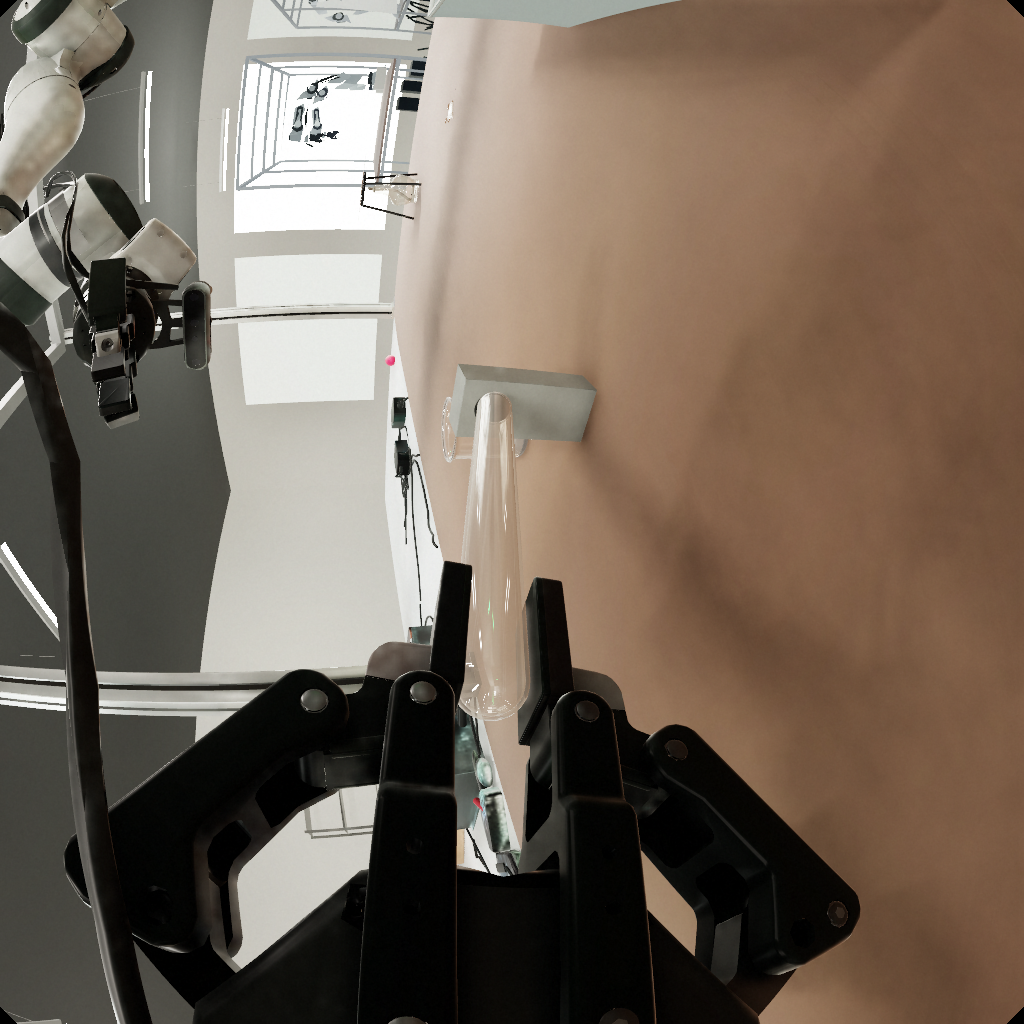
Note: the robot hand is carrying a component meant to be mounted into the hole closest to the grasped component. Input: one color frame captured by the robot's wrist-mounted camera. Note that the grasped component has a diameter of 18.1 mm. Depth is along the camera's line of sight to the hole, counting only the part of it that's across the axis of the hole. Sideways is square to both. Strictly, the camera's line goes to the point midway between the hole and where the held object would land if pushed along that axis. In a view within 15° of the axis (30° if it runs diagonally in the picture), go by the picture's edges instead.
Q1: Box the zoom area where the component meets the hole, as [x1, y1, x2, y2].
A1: [420, 360, 570, 510]
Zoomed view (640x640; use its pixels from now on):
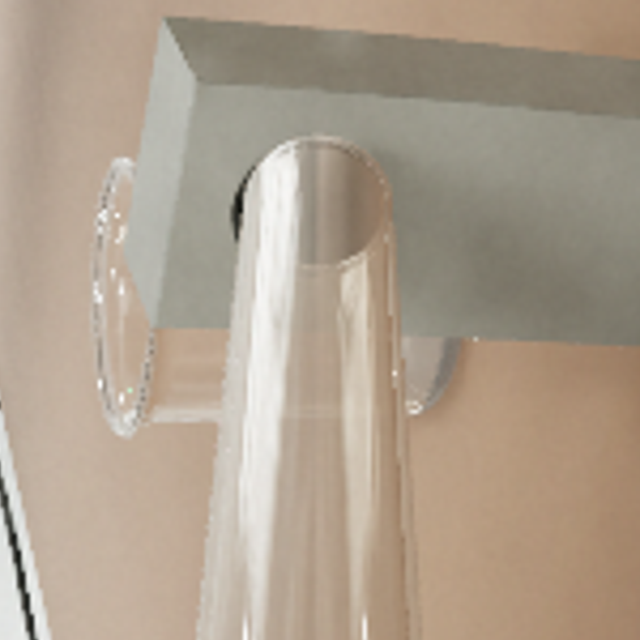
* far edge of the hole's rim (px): (340, 266)
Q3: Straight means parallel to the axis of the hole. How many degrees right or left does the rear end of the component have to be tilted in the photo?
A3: 10° right.
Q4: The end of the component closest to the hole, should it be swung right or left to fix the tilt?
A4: It should be swung left.
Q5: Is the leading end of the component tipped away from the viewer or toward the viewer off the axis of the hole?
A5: away
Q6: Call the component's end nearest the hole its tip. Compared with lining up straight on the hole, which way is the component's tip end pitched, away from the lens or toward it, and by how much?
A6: Away from the lens, 13°
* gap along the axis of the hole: 3 mm
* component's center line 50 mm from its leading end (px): (314, 379)
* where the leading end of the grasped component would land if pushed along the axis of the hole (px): (312, 194)
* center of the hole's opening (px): (308, 209)
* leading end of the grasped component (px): (318, 204)
